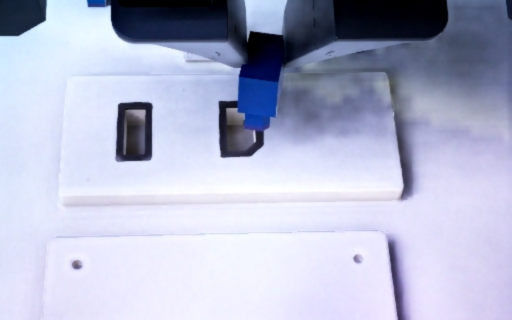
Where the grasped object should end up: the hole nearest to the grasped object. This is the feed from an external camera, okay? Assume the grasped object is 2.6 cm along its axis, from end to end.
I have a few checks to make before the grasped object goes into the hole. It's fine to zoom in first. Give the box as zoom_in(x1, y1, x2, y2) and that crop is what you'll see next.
zoom_in(180, 10, 360, 190)
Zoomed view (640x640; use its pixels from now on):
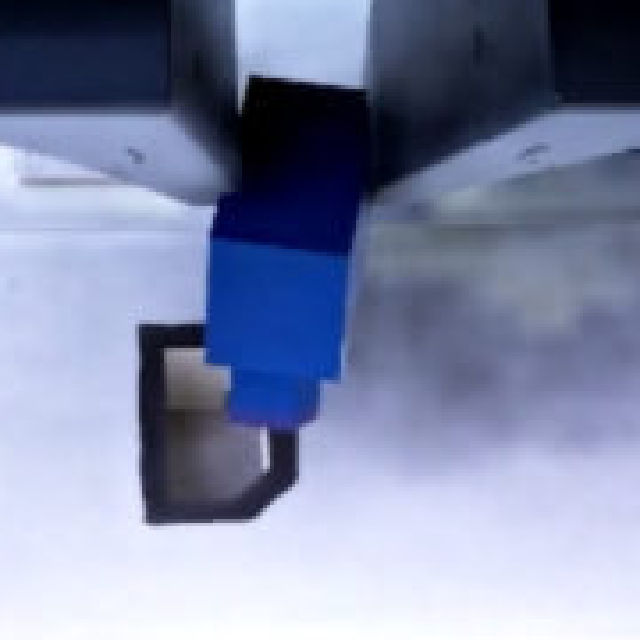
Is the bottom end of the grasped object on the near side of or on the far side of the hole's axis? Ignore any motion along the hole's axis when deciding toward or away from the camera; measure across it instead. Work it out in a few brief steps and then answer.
Leading end at (285, 363), hole at (217, 420)
Gap along the axis ≈ 17.9 mm
Pushed straight in, it lands at (277, 467)
Its miss has a component of 42.8 px to the near side
Scale that way ≈ 8.51 px/mm
Offset = 42.8 / 8.51 = 5.0 mm
=> near side
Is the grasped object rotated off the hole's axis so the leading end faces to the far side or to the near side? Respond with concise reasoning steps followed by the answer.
If it were straight, the grasped object would be seen about 35° from end-on
It's seen about 42° from end-on
Its back end leans 42 - 35 = 7° to the far side, so its leading end points to the near side
=> near side
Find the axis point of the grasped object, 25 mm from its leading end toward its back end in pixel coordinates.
(297, 170)
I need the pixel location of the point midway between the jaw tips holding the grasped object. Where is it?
(282, 166)
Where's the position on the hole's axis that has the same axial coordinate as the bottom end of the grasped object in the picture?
(222, 315)
